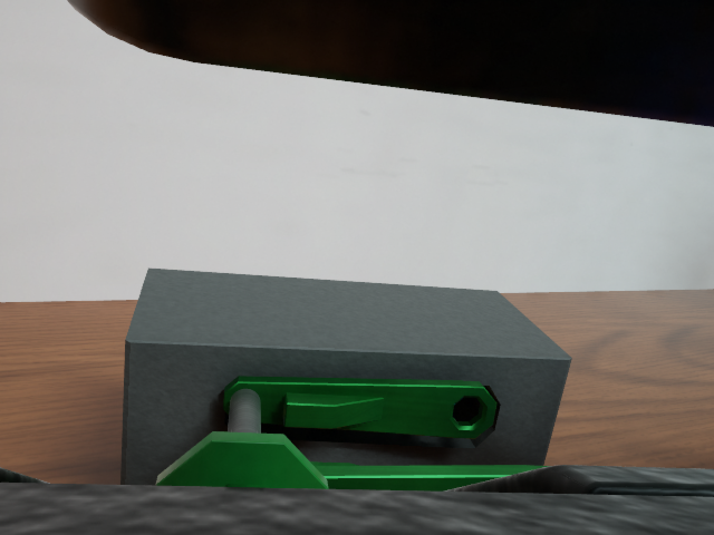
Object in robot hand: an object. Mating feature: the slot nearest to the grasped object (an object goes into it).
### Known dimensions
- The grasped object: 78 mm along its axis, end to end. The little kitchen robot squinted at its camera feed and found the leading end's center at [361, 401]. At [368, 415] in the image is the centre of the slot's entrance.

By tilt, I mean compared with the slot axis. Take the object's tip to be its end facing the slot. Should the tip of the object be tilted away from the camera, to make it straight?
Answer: No

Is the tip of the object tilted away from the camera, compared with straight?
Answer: Yes

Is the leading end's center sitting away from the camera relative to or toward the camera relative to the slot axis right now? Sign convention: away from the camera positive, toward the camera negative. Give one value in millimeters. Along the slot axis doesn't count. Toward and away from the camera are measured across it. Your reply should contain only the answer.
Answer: -6.9
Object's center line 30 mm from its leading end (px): [385, 464]
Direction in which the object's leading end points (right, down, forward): [-0.15, -0.22, 0.96]
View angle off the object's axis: 26°
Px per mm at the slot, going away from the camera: 3.3
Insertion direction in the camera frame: [-0.20, -0.32, 0.93]
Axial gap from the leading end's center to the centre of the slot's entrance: 3.4 mm
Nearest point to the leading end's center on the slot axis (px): [371, 422]
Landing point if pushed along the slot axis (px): [359, 394]
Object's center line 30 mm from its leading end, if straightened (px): [391, 477]
